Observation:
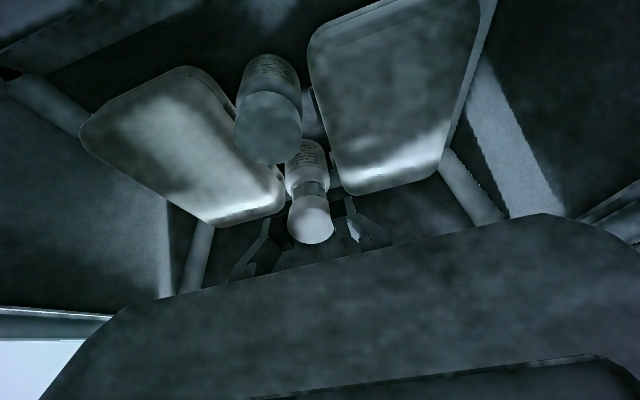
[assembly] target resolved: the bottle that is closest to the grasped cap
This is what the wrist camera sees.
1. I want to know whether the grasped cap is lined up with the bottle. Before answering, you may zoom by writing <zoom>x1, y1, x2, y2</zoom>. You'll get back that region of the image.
<zoom>250, 180, 350, 280</zoom>
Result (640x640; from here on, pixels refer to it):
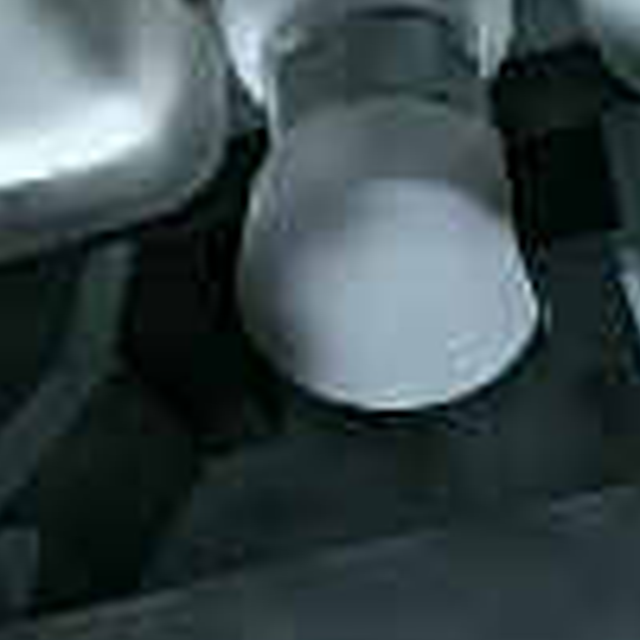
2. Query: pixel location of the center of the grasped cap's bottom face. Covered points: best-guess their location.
[393, 214]
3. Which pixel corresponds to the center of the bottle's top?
[383, 163]
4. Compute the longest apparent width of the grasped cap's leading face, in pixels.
281
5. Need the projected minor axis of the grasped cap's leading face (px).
226
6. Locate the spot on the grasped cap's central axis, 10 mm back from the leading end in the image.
[389, 274]
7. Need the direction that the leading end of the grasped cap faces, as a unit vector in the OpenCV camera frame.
[0.00, -0.53, 0.84]
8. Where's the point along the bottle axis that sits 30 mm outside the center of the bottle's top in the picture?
[410, 426]
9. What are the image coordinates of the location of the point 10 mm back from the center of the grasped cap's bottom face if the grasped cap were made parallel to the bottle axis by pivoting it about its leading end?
[402, 297]
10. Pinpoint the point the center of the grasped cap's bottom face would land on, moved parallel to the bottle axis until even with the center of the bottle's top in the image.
[388, 172]
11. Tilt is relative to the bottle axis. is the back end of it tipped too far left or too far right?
left
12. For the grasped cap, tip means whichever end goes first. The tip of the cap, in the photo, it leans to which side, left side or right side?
right
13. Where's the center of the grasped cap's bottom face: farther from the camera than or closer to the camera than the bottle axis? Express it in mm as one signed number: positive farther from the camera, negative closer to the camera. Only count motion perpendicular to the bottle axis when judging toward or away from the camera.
1.8
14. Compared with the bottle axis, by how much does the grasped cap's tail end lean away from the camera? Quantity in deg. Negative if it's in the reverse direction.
-21
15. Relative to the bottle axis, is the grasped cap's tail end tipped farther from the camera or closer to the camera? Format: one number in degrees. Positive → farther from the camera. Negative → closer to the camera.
-21
